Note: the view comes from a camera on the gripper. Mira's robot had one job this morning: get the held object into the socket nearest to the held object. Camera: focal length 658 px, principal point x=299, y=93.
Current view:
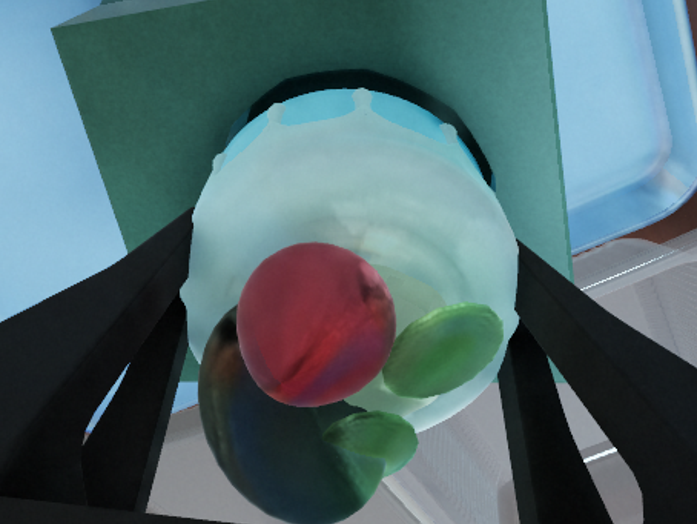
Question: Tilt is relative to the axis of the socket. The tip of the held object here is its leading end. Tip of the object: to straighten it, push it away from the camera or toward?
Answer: Toward
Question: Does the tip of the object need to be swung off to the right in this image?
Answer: Yes.
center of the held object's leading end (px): x=345, y=221
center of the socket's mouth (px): x=351, y=201
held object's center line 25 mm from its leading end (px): x=347, y=286
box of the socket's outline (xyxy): [217, 69, 495, 314]
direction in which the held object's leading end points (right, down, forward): [0.06, -0.33, 0.94]
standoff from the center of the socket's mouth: 9 mm
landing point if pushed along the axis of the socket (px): x=351, y=202
